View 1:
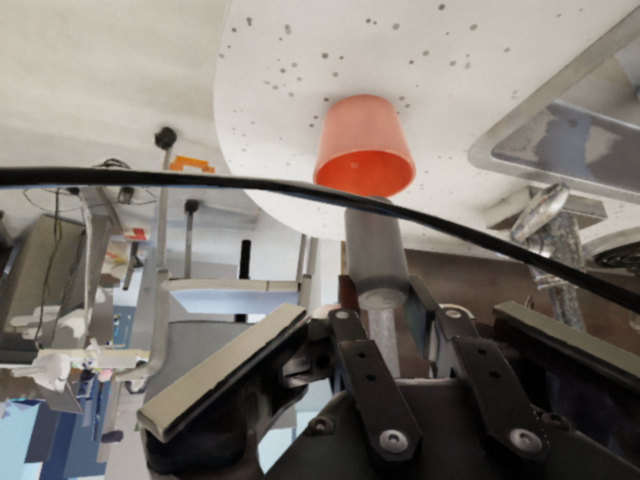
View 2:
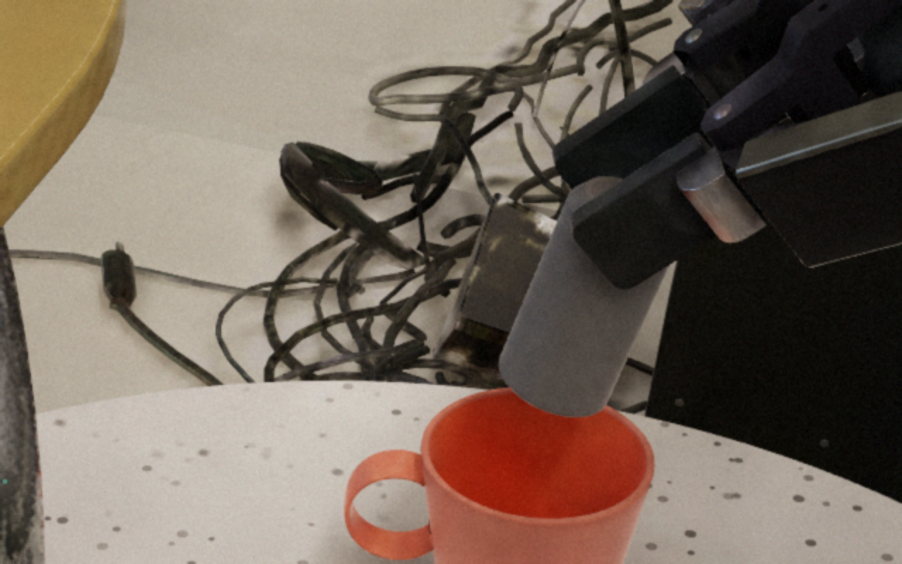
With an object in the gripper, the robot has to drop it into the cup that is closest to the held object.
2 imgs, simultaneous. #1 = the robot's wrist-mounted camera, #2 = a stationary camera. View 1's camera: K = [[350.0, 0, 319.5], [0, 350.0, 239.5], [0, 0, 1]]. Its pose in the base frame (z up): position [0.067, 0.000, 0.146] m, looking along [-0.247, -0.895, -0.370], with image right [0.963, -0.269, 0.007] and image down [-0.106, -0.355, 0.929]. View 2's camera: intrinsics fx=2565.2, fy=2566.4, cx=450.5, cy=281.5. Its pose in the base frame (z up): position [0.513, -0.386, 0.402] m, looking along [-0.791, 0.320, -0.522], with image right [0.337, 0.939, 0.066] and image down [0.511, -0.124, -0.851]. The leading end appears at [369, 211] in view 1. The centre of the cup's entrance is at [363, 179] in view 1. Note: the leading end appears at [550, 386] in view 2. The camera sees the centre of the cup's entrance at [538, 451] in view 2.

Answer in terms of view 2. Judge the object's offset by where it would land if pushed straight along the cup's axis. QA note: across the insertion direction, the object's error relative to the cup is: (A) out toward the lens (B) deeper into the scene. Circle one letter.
A
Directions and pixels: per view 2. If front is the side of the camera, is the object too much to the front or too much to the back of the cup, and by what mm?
Too much to the front, 1.8 mm.
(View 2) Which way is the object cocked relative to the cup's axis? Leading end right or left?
left
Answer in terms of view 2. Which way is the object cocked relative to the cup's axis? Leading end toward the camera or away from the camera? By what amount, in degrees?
toward, 2 degrees
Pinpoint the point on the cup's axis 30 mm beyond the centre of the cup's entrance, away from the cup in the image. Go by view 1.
[366, 228]
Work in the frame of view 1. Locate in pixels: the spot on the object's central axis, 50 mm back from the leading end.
[380, 294]
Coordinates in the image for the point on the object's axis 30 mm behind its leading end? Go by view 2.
[594, 285]
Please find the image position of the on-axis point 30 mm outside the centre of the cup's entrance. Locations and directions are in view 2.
[548, 348]
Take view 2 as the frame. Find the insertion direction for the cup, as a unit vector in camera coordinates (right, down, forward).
[-0.07, 0.85, 0.52]
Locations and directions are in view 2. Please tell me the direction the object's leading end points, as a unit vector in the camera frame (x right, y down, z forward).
[-0.33, 0.81, 0.48]
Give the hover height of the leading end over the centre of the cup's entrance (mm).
20.4 mm
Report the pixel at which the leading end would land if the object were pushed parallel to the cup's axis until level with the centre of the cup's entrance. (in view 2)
[543, 456]
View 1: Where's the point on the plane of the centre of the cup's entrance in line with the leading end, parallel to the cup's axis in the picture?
[367, 178]
